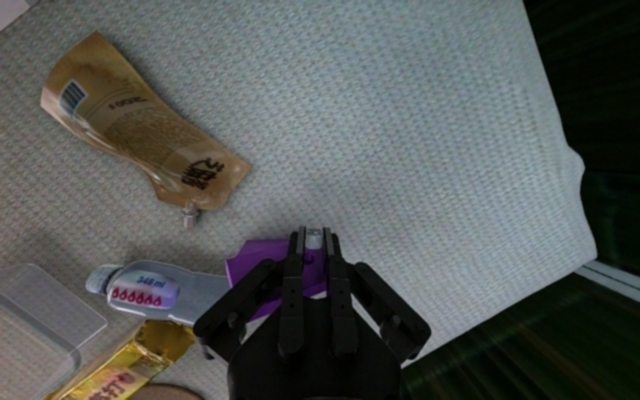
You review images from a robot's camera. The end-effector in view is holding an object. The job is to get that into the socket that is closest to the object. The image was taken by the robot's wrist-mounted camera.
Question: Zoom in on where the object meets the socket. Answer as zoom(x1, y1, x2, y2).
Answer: zoom(250, 190, 350, 290)
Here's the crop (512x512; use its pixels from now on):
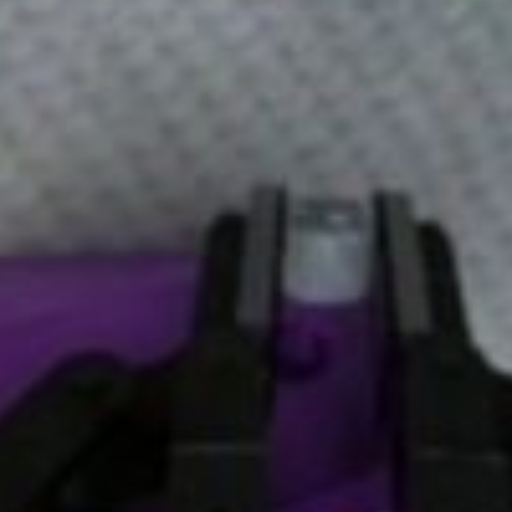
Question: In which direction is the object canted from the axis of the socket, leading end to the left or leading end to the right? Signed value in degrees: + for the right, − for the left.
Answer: 6
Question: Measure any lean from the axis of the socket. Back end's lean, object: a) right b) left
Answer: b
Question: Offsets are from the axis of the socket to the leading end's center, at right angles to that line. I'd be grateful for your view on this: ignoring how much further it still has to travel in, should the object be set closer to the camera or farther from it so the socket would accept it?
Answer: farther
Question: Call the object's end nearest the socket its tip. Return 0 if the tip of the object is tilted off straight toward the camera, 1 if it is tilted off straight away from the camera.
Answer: 0
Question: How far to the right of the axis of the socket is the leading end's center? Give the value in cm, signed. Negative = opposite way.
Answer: 0.50
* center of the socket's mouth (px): (287, 350)
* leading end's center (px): (324, 292)
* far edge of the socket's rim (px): (293, 321)
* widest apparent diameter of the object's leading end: 85 px
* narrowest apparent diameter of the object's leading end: 26 px
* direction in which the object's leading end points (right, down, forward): [-0.06, 1.00, 0.08]
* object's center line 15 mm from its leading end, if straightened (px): (336, 223)
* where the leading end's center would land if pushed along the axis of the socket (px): (312, 362)
